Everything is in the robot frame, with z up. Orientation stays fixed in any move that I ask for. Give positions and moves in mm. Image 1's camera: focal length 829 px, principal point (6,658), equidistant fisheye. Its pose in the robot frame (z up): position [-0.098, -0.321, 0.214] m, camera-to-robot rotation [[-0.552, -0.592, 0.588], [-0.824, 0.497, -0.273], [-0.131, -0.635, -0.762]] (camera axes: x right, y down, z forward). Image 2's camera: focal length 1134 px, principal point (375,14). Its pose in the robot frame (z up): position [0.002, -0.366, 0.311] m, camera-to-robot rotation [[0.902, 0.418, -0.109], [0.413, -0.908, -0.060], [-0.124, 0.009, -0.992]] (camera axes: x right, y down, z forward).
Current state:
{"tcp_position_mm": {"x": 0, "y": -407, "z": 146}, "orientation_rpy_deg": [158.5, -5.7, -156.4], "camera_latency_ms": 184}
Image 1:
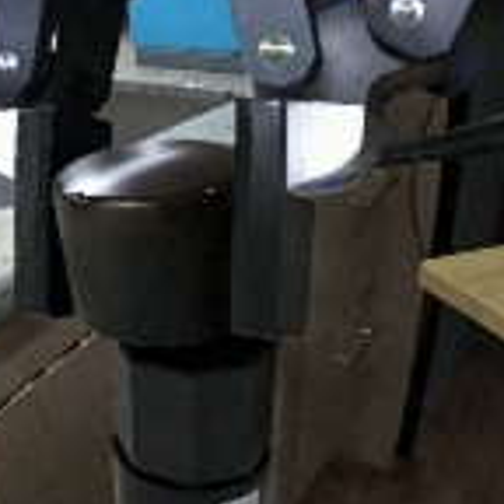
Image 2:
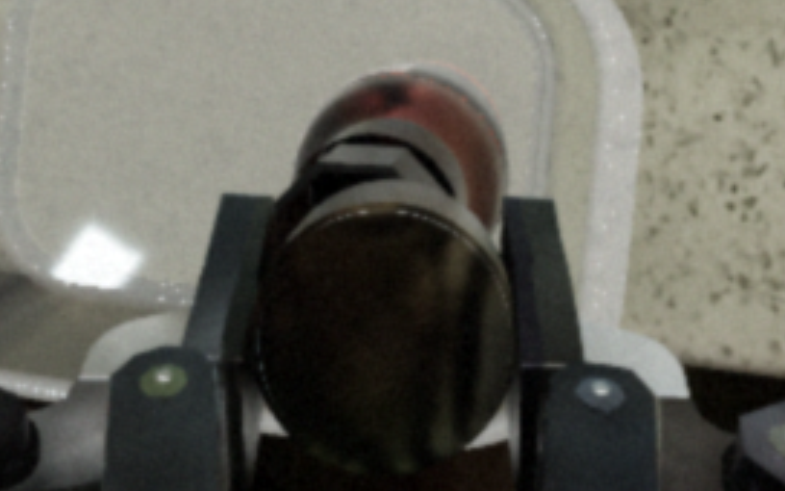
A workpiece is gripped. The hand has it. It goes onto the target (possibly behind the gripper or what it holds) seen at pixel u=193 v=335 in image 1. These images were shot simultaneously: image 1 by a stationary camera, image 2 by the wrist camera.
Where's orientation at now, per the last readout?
[158.5, -5.7, -156.4]
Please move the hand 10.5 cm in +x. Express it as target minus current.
{"x": 105, "y": 0, "z": 0}
